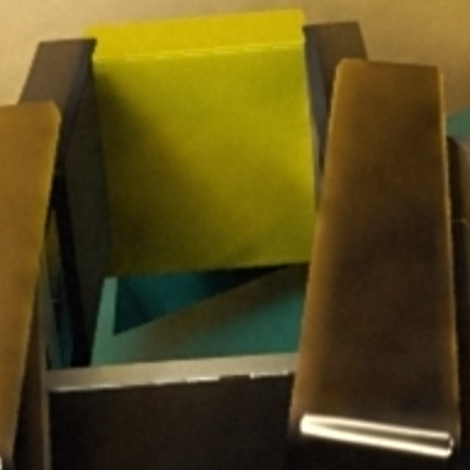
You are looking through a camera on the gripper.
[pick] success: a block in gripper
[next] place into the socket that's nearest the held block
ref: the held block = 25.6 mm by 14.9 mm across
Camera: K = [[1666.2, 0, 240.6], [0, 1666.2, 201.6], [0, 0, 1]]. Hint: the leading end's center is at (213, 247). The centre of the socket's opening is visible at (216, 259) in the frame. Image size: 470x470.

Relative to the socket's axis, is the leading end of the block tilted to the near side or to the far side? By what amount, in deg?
Near side, 2°
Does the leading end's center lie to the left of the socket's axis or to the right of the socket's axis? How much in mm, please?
Right, 0.3 mm
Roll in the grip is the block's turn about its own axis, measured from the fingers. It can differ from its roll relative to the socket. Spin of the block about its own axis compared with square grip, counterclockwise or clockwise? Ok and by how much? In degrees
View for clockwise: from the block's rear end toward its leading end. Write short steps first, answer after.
Across its leading end, its midline runs from (104, 256) to (321, 238)
Square in the fingers, that would run from (104, 255) to (321, 238)
So it's rolled about 1° counterclockwise
Answer: Counterclockwise, 1°
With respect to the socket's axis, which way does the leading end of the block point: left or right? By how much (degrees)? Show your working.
Leading end at (213, 247)
20 mm back along its center line: (197, 84)
If it were straight, that would be at (139, 104)
The difference has a component of 61.1 px right
At about 8.85 px/mm, that's 61.1 / 8.85 = 6.9 mm
Its rear end leans asin(6.9 / 20) = 20° that way, so its leading end points left
Answer: Left, 20°
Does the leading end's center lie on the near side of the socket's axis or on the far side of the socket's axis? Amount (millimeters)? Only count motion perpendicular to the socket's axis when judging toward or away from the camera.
Near side, 11.6 mm
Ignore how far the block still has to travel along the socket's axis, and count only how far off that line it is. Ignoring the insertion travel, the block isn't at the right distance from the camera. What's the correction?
Move it farther from the camera.
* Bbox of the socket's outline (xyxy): [112, 186, 325, 337]
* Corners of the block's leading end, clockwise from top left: (108, 232), (317, 215), (325, 262), (101, 281)
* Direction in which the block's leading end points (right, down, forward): [0.08, 0.93, 0.35]
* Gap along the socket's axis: 7.4 mm
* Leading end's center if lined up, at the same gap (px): (191, 212)
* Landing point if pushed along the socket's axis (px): (238, 296)
